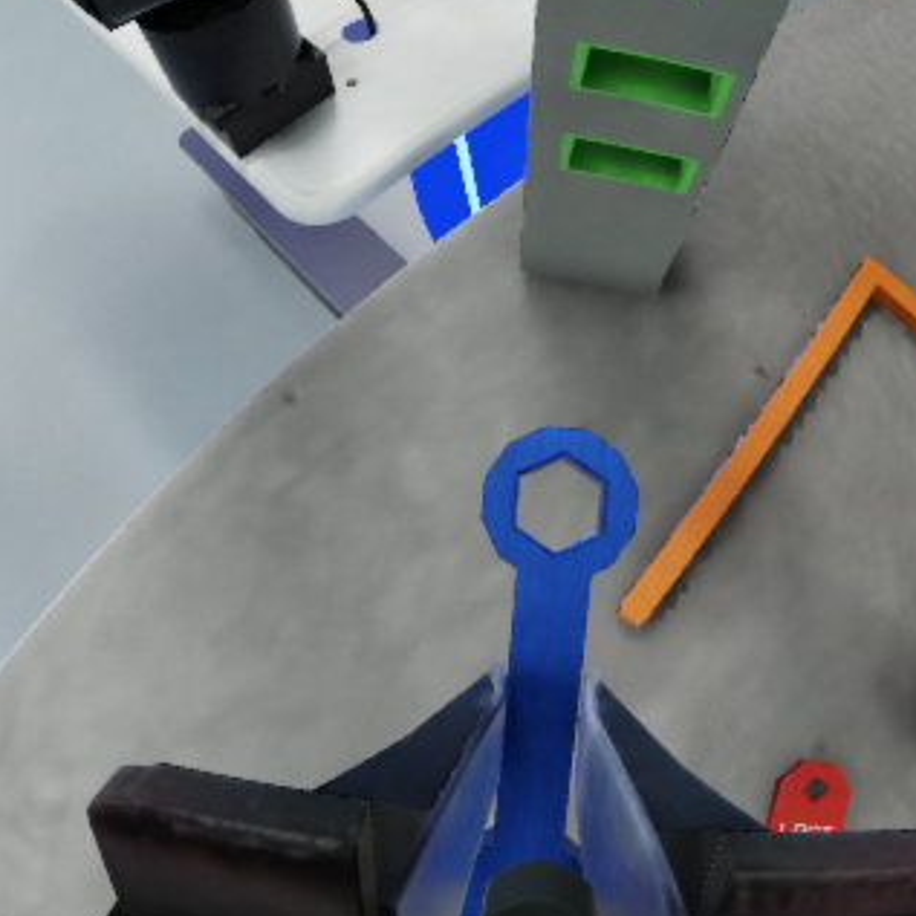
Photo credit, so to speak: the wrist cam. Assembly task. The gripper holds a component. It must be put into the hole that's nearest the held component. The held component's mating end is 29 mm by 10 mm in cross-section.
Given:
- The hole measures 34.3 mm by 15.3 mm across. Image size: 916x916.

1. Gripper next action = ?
Tilt the component's rear end 4° left and 8° toward the camera, pivoting on its leading end. Shift the component 5.9 mm right. Then push it straight in.
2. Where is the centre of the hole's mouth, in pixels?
[650, 80]
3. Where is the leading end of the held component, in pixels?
[565, 431]
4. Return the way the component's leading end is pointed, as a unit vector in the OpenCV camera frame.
[0.09, -1.00, 0.02]
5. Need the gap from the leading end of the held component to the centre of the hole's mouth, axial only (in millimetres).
96.6 mm
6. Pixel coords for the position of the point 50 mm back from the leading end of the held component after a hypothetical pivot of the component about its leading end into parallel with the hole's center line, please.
[520, 689]
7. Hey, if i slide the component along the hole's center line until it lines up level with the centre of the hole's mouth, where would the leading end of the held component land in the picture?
[627, 76]
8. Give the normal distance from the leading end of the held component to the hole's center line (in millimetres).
5.9 mm
